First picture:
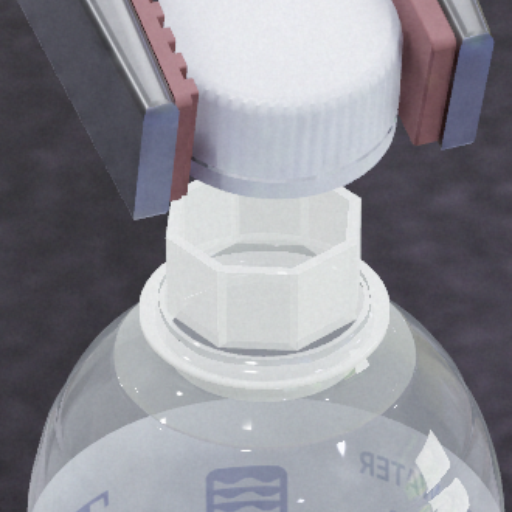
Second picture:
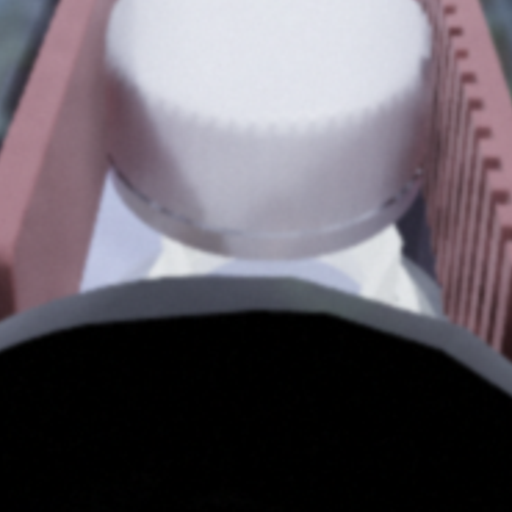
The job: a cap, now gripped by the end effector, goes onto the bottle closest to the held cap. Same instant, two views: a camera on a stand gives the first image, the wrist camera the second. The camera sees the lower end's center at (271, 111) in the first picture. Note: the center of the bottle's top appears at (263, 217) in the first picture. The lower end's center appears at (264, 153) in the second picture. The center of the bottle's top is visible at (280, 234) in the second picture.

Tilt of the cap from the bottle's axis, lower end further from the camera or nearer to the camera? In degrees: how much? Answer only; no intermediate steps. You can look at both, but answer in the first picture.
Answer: 9° further
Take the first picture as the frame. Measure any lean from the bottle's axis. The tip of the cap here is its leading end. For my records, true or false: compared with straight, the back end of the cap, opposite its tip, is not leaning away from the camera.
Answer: True
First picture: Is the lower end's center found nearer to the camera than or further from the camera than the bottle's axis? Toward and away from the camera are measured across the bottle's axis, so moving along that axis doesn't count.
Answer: further
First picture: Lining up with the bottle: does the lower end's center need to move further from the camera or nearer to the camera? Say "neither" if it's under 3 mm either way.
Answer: neither
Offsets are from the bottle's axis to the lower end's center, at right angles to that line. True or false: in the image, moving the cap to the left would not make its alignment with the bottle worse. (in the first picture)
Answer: True
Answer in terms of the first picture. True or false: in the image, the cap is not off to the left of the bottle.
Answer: True
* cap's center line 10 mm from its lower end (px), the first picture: (275, 50)
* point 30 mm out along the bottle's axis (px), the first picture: (262, 11)
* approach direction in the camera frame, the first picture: [0.02, 0.81, 0.58]
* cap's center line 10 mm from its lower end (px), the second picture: (266, 67)
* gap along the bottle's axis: 14.2 mm
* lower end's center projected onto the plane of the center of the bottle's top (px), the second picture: (263, 245)
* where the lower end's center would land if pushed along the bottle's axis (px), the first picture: (272, 207)
